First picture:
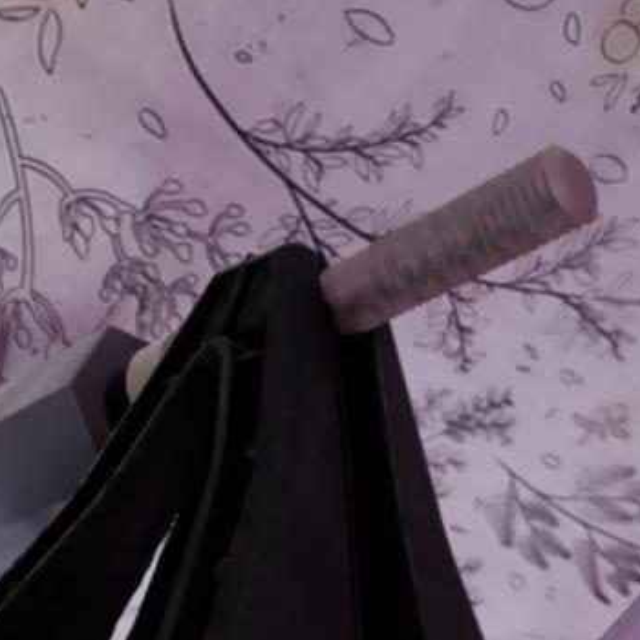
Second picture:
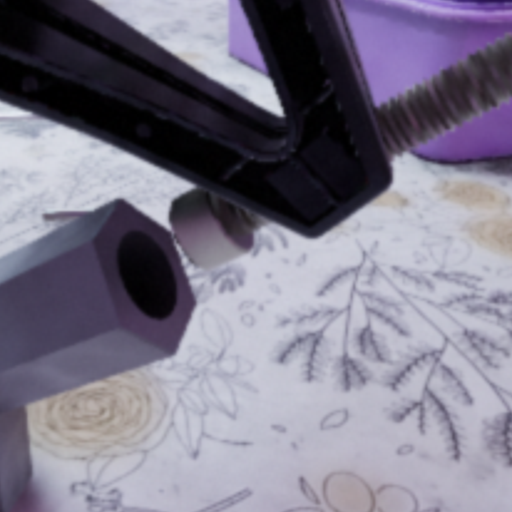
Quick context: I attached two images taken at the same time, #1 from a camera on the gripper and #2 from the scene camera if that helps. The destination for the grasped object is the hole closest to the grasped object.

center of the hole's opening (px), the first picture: (146, 415)
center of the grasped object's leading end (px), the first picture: (163, 395)
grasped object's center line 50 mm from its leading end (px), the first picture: (468, 237)
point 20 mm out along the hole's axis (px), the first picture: (252, 365)
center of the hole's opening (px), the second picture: (148, 274)
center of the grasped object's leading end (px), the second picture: (191, 235)
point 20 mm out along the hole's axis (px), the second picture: (252, 230)
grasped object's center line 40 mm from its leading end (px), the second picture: (428, 109)
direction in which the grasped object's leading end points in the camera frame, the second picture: [-0.77, 0.43, 0.47]
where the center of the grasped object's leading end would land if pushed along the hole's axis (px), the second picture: (151, 252)
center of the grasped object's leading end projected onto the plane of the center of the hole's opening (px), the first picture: (121, 414)
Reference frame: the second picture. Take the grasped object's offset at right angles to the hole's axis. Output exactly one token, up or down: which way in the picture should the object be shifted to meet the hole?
down
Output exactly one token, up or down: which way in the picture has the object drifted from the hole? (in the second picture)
up
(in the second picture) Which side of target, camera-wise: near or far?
Far.
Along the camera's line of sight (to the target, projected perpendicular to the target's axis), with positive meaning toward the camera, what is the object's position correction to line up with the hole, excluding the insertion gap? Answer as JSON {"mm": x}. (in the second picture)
{"mm": 3.6}
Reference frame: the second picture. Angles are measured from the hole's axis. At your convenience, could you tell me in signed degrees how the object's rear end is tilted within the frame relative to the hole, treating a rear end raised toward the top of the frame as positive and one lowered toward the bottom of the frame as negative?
+4°
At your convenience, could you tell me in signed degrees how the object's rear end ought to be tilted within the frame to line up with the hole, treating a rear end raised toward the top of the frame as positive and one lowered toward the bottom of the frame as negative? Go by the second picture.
-4°
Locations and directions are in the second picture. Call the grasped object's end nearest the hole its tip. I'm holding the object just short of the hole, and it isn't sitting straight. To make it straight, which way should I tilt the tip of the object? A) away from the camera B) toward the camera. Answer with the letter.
A
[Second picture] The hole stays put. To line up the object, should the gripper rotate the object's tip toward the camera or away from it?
Rotate the tip 4° away from the camera.
